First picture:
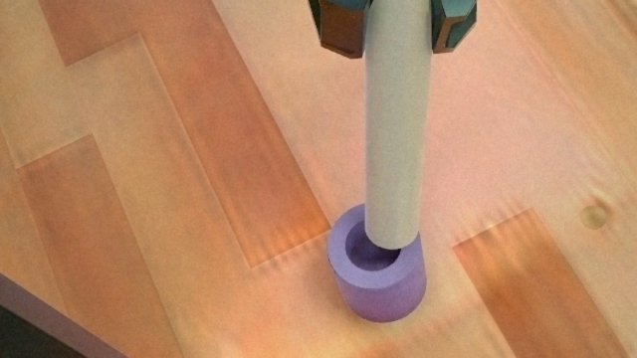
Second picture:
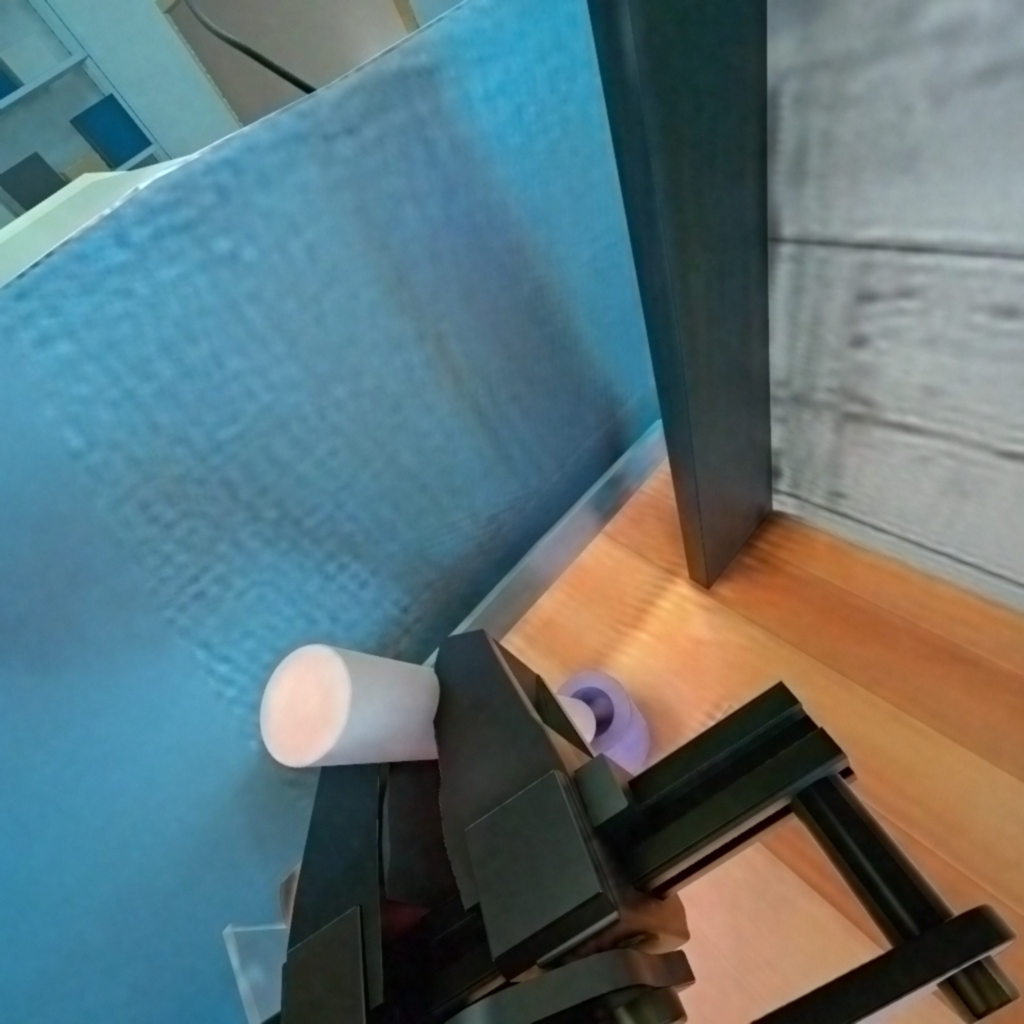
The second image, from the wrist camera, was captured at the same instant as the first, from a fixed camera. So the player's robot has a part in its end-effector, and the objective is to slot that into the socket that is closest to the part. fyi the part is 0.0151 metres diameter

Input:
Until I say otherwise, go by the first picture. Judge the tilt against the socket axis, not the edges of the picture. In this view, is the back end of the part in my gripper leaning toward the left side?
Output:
No

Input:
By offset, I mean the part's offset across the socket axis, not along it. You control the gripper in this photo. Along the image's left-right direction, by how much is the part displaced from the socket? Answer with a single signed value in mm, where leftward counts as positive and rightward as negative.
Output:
-6 mm

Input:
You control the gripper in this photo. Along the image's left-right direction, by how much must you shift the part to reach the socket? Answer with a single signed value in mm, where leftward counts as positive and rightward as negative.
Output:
+6 mm

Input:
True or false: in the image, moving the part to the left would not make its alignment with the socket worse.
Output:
True

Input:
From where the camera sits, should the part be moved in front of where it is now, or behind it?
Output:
in front

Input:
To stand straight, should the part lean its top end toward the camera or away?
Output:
toward

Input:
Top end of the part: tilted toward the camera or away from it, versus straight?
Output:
Away
